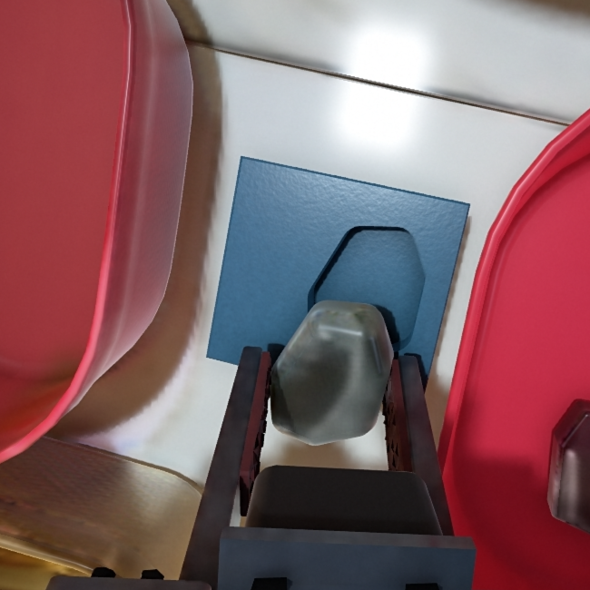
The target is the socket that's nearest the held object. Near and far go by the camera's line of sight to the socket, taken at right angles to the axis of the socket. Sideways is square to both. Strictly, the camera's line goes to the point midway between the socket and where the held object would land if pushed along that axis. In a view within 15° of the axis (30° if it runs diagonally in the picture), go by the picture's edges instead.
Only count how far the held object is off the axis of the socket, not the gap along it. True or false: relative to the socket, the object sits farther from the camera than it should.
True
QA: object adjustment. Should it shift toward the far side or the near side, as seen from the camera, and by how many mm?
Near side, 20.4 mm
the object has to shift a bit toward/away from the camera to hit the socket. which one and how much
toward, 20.4 mm
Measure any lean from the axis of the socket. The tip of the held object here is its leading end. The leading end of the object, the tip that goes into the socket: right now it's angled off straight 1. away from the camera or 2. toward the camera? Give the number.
2
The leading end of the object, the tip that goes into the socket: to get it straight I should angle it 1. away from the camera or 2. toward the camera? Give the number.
1
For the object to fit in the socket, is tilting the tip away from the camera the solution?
Yes
